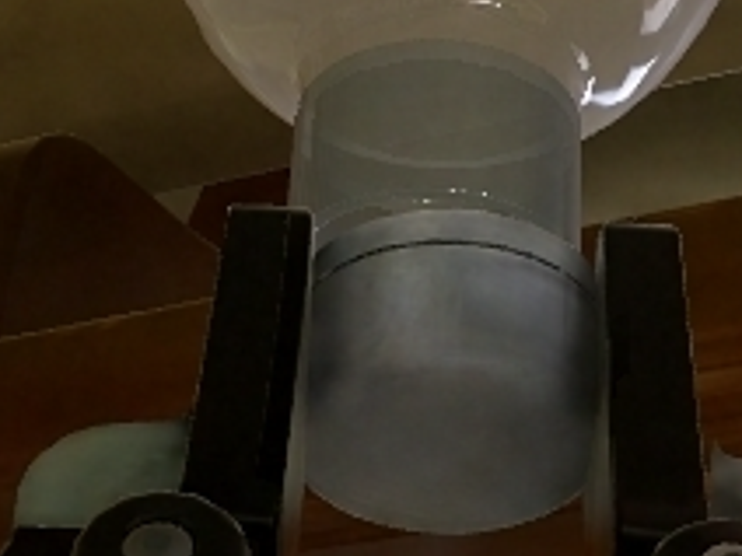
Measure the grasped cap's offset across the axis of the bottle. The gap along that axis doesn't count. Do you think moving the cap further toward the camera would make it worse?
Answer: Yes
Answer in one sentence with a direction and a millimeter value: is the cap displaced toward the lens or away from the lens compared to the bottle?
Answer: It is displaced 2.7 mm toward the lens.
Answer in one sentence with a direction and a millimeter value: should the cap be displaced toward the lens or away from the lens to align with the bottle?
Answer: It should be displaced 2.7 mm away from the lens.
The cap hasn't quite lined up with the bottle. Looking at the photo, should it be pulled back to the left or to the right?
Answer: It should be pulled back to the left.
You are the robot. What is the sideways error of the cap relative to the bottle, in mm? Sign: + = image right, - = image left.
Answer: +1.6 mm
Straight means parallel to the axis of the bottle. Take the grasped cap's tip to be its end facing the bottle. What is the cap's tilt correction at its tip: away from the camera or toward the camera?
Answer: The tip needs 6.4° toward the camera.
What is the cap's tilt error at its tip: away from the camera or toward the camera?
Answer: The tip is off by 6.4° away from the camera.
